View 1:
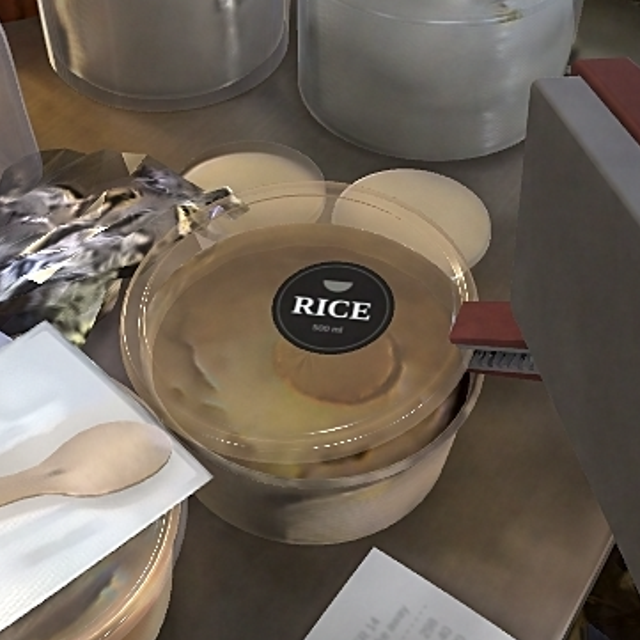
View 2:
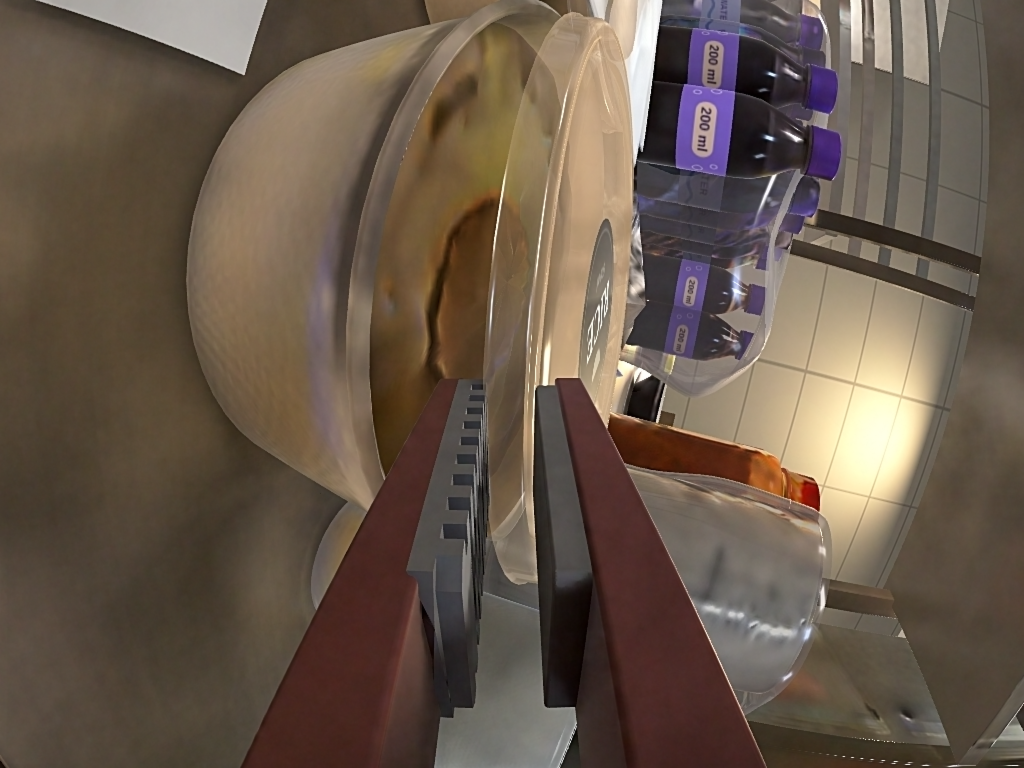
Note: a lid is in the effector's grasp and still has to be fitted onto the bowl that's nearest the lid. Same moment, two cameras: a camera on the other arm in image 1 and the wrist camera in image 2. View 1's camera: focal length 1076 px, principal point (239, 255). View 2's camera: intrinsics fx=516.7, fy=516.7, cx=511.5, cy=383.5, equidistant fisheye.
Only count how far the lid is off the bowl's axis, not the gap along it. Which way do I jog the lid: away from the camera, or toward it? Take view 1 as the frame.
toward

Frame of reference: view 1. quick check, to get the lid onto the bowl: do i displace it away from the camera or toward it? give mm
toward the camera, 6.1 mm

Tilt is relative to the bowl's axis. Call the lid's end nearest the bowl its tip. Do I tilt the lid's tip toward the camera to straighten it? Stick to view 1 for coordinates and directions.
Yes.

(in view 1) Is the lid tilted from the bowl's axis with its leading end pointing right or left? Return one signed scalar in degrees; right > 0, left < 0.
+6

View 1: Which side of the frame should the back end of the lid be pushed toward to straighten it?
Right
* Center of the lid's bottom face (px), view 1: (296, 309)
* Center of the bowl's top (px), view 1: (310, 337)
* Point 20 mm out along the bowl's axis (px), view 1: (311, 305)
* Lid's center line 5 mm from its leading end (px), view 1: (295, 302)
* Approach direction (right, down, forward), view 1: [0.03, 0.71, 0.70]
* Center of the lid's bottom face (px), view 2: (581, 301)
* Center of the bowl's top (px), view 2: (536, 287)
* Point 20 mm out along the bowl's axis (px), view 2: (611, 301)
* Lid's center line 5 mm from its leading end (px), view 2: (599, 304)
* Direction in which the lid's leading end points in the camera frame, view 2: [-0.95, -0.14, 0.27]
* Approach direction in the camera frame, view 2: [-0.92, -0.23, 0.32]
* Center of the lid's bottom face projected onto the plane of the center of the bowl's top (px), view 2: (545, 295)
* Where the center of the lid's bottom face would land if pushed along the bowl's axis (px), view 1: (296, 326)

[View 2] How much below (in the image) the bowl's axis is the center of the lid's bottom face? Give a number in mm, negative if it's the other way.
+1.6

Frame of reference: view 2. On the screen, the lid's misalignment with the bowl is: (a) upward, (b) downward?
(b) downward

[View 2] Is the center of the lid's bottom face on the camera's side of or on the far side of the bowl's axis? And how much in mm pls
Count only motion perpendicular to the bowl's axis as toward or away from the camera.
8.5 mm to the far side

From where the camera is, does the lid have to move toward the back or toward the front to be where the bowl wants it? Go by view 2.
front
